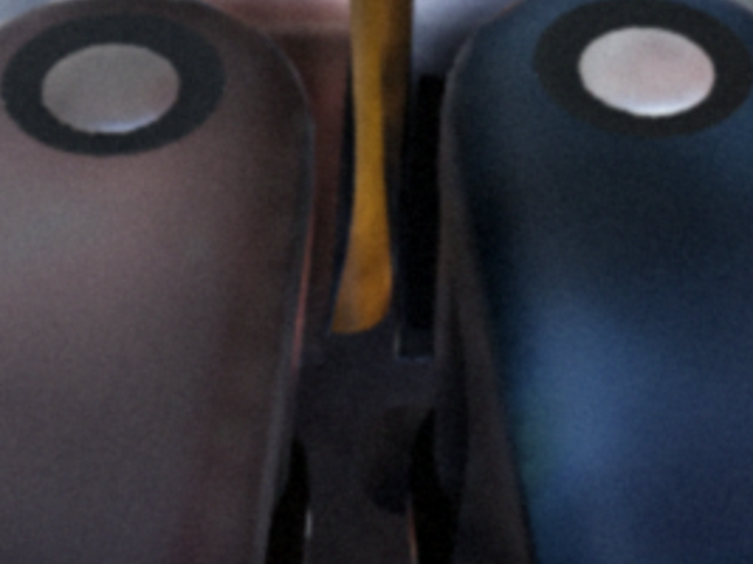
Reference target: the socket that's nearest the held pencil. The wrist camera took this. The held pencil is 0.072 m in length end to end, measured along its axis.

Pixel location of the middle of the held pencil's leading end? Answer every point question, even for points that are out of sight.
(346,312)
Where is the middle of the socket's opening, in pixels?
(420,458)
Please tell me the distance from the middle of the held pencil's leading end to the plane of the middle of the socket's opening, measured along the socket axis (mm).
9.3
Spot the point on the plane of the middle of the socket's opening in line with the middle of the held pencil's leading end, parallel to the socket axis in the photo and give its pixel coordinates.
(360,375)
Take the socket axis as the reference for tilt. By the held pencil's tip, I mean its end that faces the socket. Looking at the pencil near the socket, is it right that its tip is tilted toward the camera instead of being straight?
Yes
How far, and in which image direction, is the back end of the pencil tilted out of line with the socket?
9° to the right
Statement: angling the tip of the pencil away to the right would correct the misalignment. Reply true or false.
true
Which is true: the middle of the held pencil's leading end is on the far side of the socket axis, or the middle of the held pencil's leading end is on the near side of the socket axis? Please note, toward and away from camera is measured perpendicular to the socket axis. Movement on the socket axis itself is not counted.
Far side
